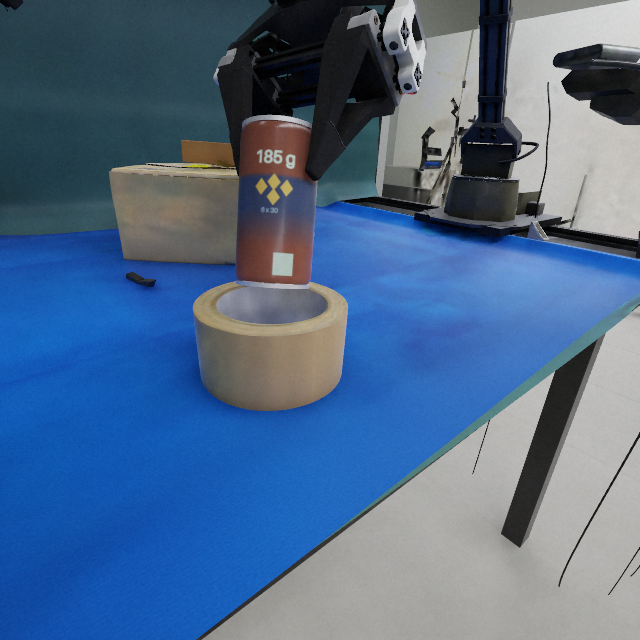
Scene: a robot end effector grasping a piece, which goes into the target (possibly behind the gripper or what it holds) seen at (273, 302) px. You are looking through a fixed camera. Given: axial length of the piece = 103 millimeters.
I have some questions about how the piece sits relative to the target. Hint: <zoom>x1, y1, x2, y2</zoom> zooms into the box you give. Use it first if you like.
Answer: <zoom>80, 20, 420, 360</zoom>
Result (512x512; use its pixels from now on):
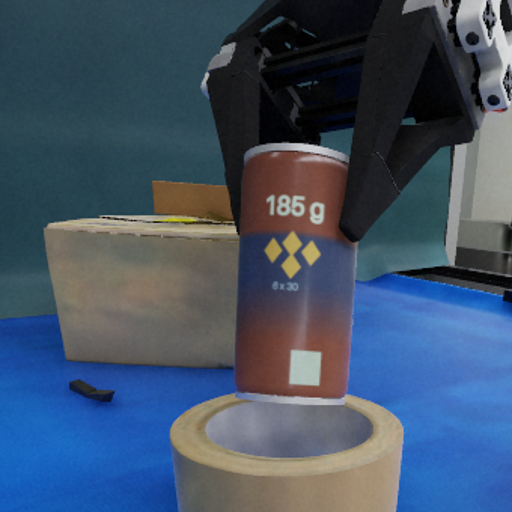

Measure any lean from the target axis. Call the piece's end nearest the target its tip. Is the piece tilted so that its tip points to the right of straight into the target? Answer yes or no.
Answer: no

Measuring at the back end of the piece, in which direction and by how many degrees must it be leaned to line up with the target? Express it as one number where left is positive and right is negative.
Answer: +3°

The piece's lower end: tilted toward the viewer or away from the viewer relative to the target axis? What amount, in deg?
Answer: toward, 16 degrees

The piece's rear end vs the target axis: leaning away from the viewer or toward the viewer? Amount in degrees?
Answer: away, 16 degrees

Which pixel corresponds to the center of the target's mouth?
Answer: (290, 425)

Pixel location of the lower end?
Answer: (290, 400)

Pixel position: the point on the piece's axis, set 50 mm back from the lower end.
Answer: (296, 289)

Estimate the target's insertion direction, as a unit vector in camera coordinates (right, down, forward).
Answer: [-0.04, 0.91, 0.41]

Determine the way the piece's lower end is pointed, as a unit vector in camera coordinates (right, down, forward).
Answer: [-0.07, 0.99, 0.14]

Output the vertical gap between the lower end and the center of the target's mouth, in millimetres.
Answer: 11.9 mm
